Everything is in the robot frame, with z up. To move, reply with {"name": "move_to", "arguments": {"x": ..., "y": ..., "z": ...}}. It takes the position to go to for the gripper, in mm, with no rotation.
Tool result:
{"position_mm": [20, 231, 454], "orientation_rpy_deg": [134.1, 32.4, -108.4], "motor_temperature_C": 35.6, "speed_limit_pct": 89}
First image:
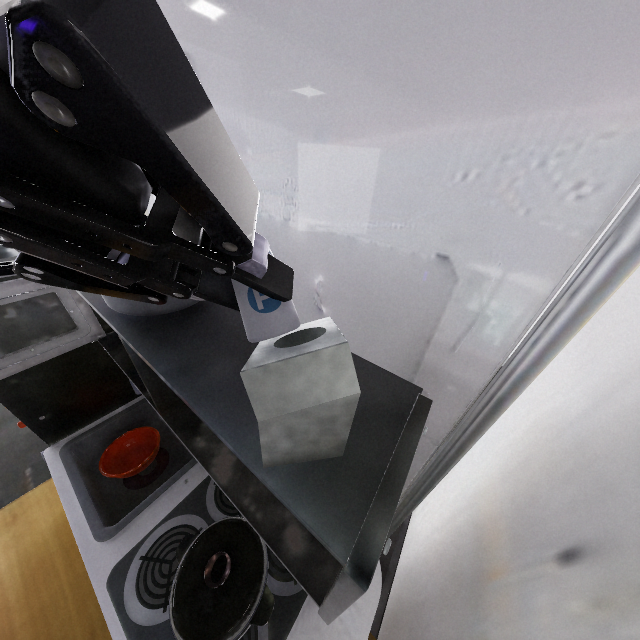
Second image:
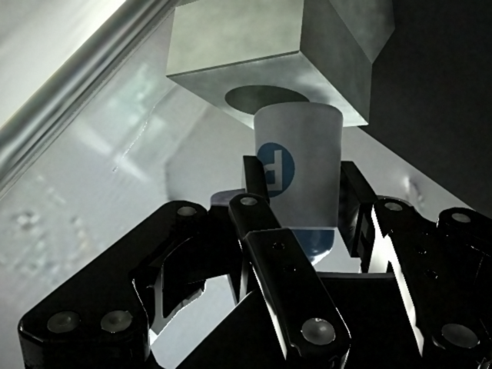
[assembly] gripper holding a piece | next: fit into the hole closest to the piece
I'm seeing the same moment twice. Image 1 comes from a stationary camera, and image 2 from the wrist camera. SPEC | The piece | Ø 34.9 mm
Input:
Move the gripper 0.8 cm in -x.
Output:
{"name": "move_to", "arguments": {"x": 12, "y": 231, "z": 454}}

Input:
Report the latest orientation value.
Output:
[134.1, 32.4, -108.4]
